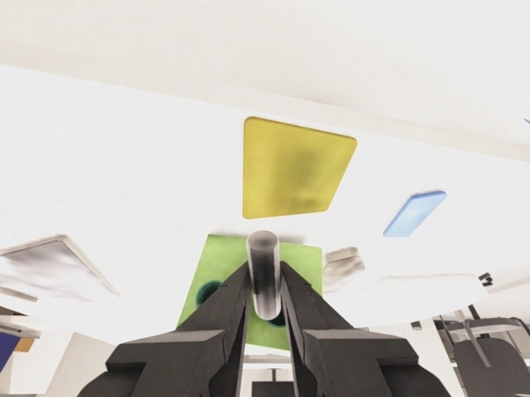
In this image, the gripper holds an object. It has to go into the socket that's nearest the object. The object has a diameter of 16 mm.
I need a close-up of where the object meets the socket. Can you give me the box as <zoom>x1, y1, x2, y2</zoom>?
<zoom>200, 220, 330, 350</zoom>
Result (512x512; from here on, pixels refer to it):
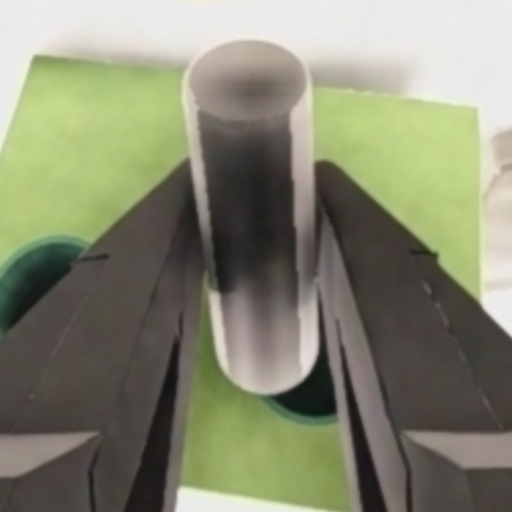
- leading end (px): (267, 348)
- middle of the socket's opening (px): (313, 344)
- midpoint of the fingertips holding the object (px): (260, 219)
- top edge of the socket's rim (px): (311, 276)
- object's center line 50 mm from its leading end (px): (250, 124)
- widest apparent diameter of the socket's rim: 140 px
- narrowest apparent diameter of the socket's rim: 128 px
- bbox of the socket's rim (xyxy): [249, 277, 378, 417]
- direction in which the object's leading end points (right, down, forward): [0.05, 0.85, 0.53]
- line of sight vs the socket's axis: 13 degrees
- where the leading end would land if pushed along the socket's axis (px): (268, 357)
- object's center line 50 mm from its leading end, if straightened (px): (261, 246)
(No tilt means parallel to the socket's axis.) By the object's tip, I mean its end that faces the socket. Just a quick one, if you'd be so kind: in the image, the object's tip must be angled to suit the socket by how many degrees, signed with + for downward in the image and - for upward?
-19°
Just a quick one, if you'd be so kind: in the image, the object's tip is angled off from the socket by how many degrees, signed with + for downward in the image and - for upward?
+19°
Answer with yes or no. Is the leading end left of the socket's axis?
yes
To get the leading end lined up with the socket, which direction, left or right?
right
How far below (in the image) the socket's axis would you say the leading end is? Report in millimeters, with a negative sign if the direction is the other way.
2
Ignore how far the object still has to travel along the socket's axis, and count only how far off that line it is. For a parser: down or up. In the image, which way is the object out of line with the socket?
down
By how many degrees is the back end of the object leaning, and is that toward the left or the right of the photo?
2°, toward the left.
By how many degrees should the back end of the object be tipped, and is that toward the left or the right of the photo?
2°, toward the right.
